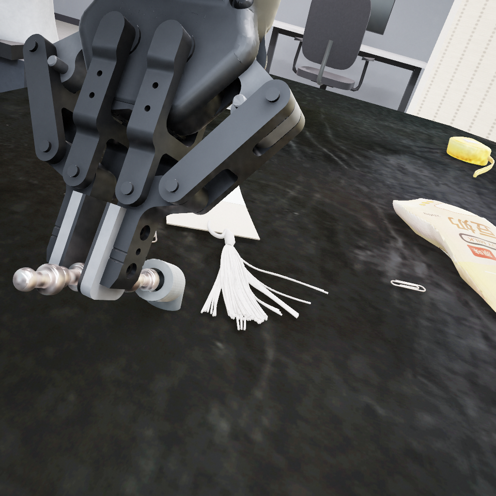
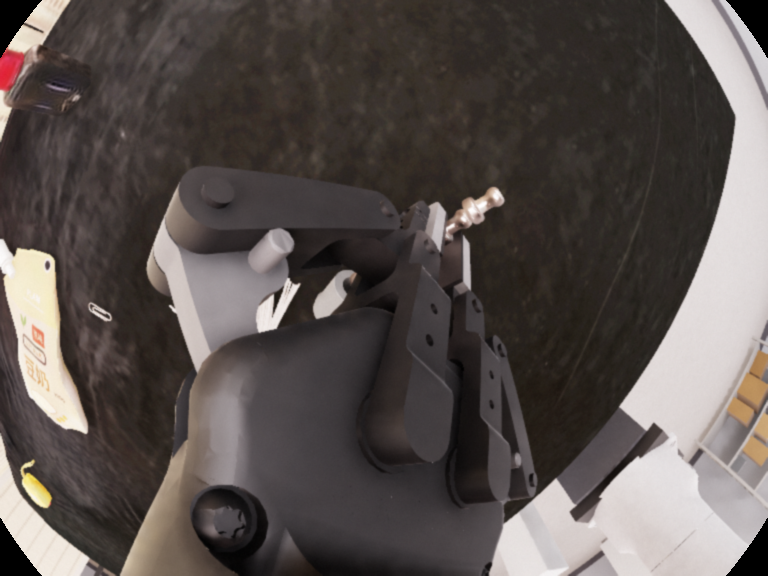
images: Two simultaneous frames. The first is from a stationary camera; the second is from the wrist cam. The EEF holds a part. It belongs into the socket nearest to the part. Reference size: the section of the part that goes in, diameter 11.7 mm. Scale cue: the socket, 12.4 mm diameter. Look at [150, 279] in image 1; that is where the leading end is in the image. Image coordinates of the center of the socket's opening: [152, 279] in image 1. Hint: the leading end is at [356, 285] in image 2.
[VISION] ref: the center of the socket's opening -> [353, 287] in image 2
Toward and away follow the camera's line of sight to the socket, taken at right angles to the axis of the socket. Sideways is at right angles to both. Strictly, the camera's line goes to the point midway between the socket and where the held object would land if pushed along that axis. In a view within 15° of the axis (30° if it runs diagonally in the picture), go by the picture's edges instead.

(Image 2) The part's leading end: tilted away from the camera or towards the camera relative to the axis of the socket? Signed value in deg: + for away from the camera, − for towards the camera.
-11
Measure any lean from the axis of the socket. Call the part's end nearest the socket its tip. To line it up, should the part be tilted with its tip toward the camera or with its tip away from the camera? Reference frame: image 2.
Tilt it 11° with its tip away from the camera.
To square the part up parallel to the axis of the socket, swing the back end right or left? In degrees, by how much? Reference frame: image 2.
left, 12°
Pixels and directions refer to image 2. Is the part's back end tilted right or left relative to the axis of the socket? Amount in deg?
right, 12°
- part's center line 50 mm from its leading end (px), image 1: [83, 281]
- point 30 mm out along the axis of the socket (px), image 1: [133, 276]
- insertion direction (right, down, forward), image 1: [0.08, 0.13, 0.99]
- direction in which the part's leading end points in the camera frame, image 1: [0.35, 0.06, 0.94]
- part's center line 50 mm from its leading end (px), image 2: [438, 232]
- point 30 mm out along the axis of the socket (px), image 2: [386, 252]
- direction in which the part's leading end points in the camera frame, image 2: [-0.75, 0.46, 0.48]
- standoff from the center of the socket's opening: 2 mm
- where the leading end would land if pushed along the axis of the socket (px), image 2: [354, 287]
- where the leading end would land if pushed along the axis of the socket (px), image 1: [152, 280]
